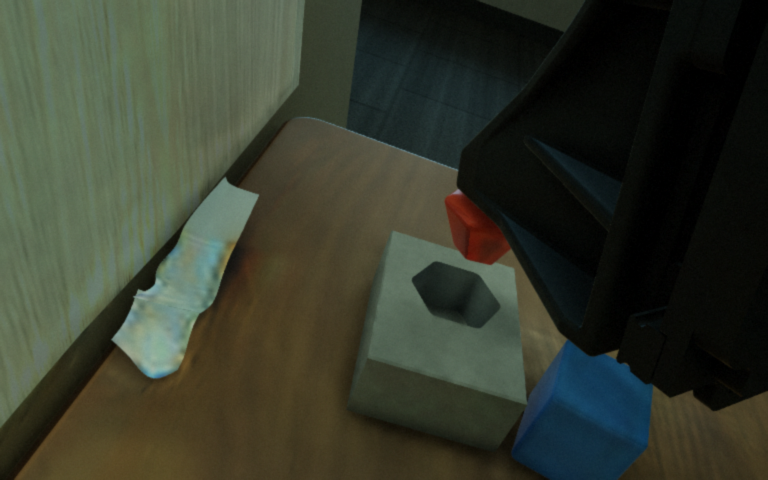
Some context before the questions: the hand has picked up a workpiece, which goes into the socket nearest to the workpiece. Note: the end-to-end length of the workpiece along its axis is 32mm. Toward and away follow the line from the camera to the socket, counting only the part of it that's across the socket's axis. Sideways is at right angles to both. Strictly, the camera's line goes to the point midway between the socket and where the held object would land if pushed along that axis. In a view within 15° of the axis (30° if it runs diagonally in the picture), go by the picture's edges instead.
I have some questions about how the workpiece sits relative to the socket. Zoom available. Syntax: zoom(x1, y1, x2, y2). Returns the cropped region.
zoom(330, 210, 530, 410)
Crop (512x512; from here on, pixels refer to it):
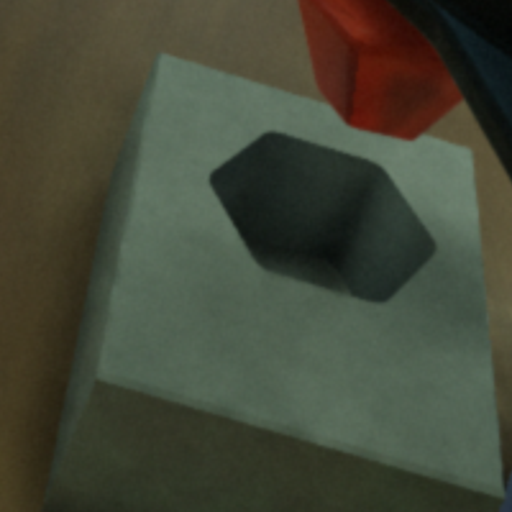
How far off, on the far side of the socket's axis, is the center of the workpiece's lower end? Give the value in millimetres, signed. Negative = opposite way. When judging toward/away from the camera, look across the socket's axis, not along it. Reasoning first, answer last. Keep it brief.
Leading end at (378, 103), socket at (323, 212)
Gap along the axis ≈ 20.5 mm
Pushed straight in, it lands at (318, 223)
Its miss has a component of 11.7 px to the near side
Scale that way ≈ 4.73 px/mm
Offset = 11.7 / 4.73 = 2.5 mm
Answer: -2.5
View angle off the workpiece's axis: 58°
